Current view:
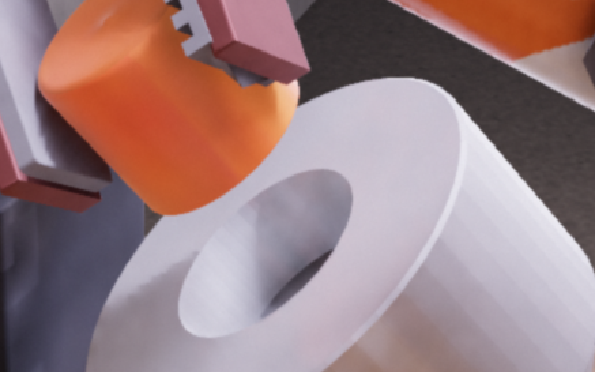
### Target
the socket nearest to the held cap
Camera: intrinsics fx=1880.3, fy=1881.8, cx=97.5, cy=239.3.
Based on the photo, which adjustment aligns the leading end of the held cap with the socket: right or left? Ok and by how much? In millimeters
left, 6.4 mm
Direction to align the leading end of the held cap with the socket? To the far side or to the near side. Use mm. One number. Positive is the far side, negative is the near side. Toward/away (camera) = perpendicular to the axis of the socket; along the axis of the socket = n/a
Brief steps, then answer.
Leading end at (221, 141), socket at (263, 251)
Gap along the axis ≈ 17.1 mm
Pushed straight in, it lands at (295, 221)
Its miss has a component of 0.0 px to the far side
Scale that way ≈ 3.21 px/mm
Offset = 0.0 / 3.21 = 0.0 mm
So: 0.0
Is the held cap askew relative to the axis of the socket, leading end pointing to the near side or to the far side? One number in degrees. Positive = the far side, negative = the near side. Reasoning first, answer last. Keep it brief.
Leading end at (221, 141)
20 mm back along its center line: (130, 44)
If it were straight, that would be at (129, 43)
The difference has a component of 1.3 px to the near side
At about 2.53 px/mm, that's 1.3 / 2.53 = 0.5 mm
Its tail end leans asin(0.5 / 20) = 1° that way, so its leading end points to the far side
So: +1
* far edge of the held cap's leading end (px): (192, 113)
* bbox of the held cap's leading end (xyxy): [146, 69, 299, 216]
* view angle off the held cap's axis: 64°
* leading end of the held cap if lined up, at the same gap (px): (188, 173)
